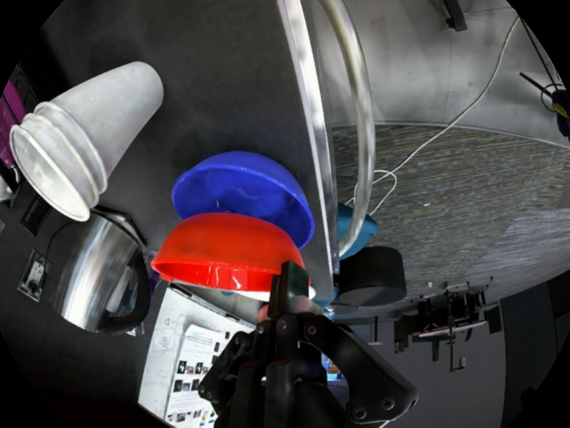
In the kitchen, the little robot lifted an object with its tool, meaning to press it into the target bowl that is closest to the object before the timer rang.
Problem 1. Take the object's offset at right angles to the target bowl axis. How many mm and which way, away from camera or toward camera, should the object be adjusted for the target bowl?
6.4 mm toward the camera.
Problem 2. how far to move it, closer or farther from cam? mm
closer, 6.4 mm
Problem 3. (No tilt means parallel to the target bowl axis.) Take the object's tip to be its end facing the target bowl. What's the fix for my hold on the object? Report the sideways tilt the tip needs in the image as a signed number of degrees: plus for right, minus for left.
10°
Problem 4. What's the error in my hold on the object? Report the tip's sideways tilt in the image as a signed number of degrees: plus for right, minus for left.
-10°
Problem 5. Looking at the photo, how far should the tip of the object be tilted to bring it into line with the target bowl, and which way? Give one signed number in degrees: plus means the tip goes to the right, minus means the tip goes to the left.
10°
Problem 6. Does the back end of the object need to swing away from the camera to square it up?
No
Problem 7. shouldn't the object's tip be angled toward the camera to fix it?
no
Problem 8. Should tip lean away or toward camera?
away
